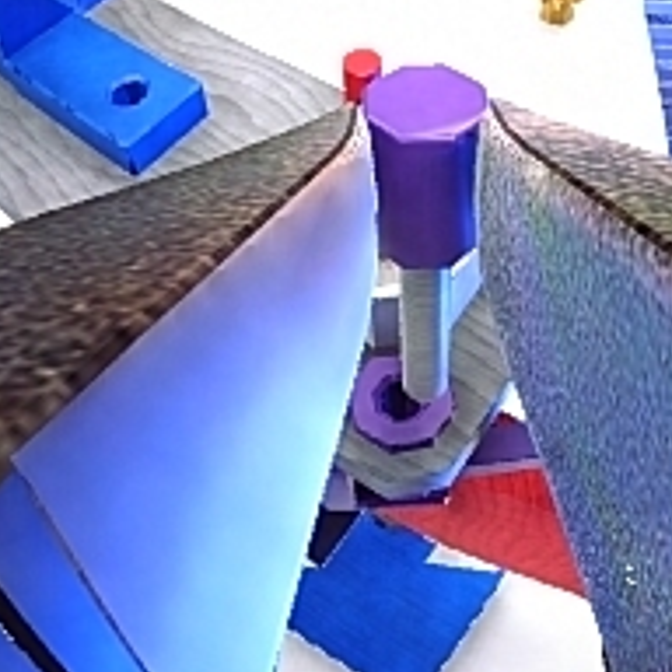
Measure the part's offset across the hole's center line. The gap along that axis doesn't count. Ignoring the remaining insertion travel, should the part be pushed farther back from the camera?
Yes.
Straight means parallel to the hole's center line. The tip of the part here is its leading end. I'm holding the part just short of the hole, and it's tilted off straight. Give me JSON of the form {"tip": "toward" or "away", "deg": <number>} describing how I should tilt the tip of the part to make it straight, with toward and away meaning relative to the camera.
{"tip": "away", "deg": 5}
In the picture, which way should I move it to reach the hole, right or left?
left
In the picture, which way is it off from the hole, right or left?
right
